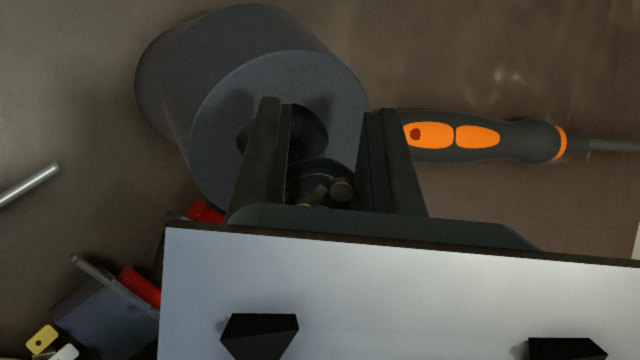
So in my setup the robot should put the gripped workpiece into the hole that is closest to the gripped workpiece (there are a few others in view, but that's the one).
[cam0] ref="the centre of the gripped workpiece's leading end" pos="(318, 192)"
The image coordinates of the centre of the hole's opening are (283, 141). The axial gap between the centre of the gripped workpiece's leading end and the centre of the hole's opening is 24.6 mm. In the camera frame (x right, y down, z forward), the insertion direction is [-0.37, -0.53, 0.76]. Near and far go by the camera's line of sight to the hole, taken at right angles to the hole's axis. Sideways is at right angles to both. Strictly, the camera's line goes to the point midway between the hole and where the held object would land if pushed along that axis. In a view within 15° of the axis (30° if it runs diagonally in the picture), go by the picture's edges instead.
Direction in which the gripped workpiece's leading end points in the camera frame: [0.06, -0.61, 0.79]
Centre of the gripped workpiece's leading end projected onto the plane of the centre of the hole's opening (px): (284, 142)
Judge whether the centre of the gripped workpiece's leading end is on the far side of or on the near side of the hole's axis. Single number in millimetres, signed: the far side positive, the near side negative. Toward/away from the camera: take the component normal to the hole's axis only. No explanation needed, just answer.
0.3
